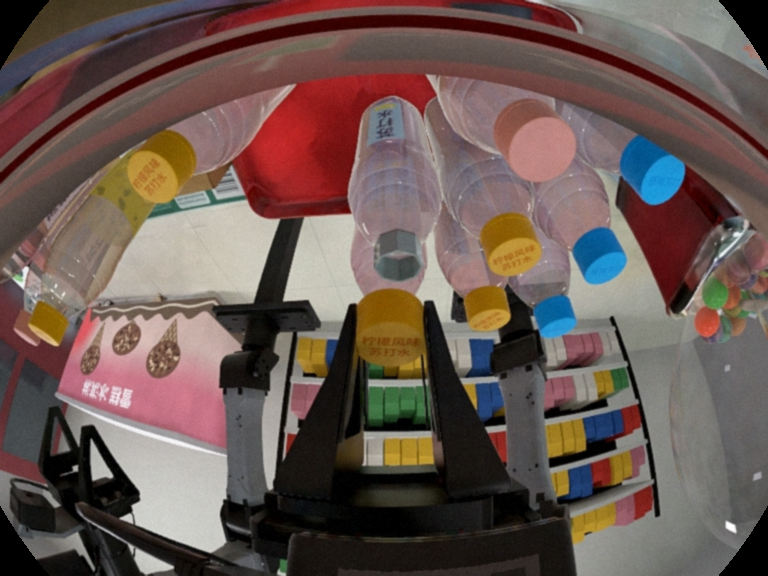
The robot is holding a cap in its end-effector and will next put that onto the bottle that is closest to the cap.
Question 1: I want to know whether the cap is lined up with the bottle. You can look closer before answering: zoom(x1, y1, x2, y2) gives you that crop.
zoom(310, 230, 480, 400)
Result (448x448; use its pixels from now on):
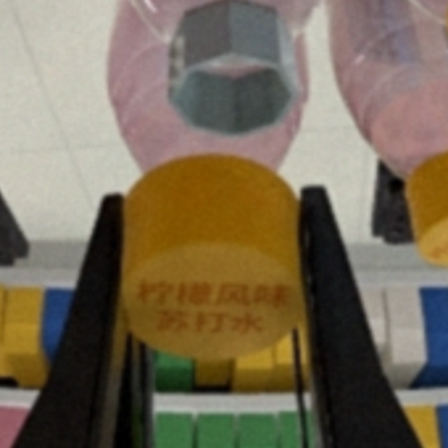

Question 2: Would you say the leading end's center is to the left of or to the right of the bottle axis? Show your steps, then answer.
Leading end at (210, 223), bottle at (234, 98)
Gap along the axis ≈ 29.9 mm
Pushed straight on, it lands at (209, 91)
Its miss has a component of 24.8 px to the left
Scale that way ≈ 5.13 px/mm
Offset = 24.8 / 5.13 = 4.8 mm
Answer: left

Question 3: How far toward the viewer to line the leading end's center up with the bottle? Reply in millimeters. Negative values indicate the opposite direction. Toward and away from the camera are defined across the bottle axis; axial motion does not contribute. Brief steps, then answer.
Leading end at (210, 223), bottle at (234, 98)
Gap along the axis ≈ 29.9 mm
Pushed straight on, it lands at (209, 91)
Its miss has a component of 8.1 px toward the viewer
Scale that way ≈ 3.35 px/mm
Offset = 8.1 / 3.35 = 2.4 mm
Answer: -2.4

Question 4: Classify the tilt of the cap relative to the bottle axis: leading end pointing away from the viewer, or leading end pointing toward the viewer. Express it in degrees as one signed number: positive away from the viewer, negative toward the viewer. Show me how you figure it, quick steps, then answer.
If it were straight, the cap would be seen about 58° from end-on
It's seen about 45° from end-on
Its back end leans 58 - 45 = 13° toward the viewer, so its leading end points away from the viewer
Answer: 13
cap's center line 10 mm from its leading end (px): (211, 266)
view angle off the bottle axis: 50 degrees
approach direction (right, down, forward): [0.00, -0.80, 0.60]
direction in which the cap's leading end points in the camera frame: [0.00, -0.65, 0.76]
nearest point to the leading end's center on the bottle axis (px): (239, 229)
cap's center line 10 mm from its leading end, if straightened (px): (211, 274)
